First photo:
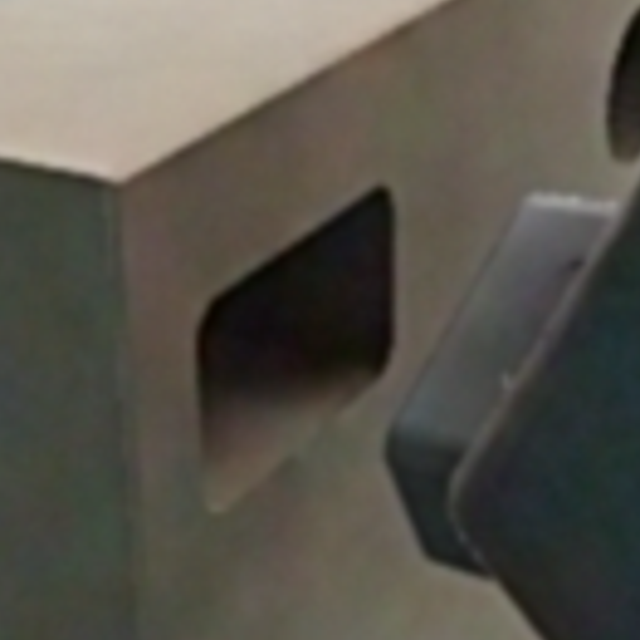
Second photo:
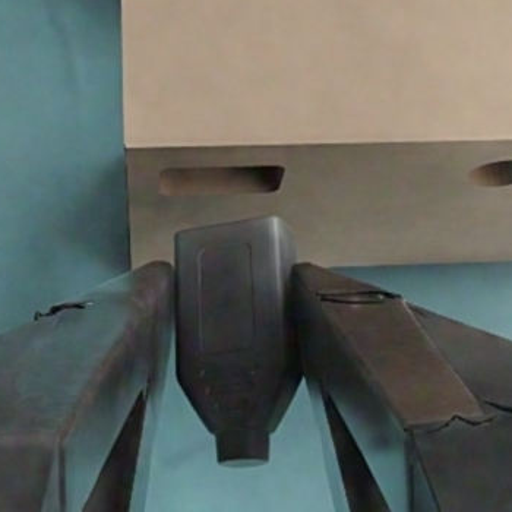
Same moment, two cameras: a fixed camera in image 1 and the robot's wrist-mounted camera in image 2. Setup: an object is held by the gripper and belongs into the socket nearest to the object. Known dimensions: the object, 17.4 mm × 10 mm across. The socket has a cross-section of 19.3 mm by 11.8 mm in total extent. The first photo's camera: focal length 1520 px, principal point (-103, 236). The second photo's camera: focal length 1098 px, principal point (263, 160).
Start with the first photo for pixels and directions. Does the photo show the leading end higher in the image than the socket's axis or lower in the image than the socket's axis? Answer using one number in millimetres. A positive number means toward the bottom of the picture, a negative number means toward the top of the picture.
-0.6
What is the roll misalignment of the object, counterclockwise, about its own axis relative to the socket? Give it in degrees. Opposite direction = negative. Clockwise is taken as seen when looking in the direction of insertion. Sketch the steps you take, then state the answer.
Across its leading end, its midline runs from (392, 510) to (542, 246)
Matched to the socket, that would run from (380, 450) to (549, 305)
So it's rolled about 25° counterclockwise
Answer: 25
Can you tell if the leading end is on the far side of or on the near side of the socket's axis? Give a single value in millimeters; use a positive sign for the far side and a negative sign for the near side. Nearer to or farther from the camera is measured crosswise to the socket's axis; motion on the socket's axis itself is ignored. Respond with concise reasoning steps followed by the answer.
The first photo: leading end at (471, 372), socket at (304, 341)
The second photo: leading end at (234, 230), socket at (221, 180)
Let g be the gap along the axis, d the offset away from the first photo's camera, and s the offset downward in the first photo
s ≈ -0.6 mm
In the first photo it looks 8.0 mm out along the axis: 0.89 g + 0.46 d = 8.0
In the second photo it looks 1.7 mm across the axis (right is positive): 0.81 d - 0.58 s = 1.7
Solving: g = 8.1 mm, d = 1.7 mm
Answer: 1.7
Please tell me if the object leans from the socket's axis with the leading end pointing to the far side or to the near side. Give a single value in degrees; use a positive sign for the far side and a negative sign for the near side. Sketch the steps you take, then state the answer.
If it were straight, the object would be seen about 68° from end-on
It's seen about 66° from end-on
Its rear end leans 68 - 66 = 2° to the near side, so its leading end points to the far side
Answer: 2
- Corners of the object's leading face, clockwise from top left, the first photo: (522, 177), (560, 311), (418, 571), (364, 444)
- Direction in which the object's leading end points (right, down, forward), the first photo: [-0.69, -0.15, 0.71]
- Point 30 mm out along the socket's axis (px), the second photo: (231, 372)
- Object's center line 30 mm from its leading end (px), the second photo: (242, 427)
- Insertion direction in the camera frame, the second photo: [-0.06, -0.92, 0.38]
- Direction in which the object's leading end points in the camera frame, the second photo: [-0.05, -0.91, 0.42]
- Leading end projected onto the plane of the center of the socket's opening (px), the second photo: (232, 181)
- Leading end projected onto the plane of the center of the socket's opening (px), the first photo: (321, 334)
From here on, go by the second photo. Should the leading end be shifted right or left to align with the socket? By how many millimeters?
Left, 1.7 mm
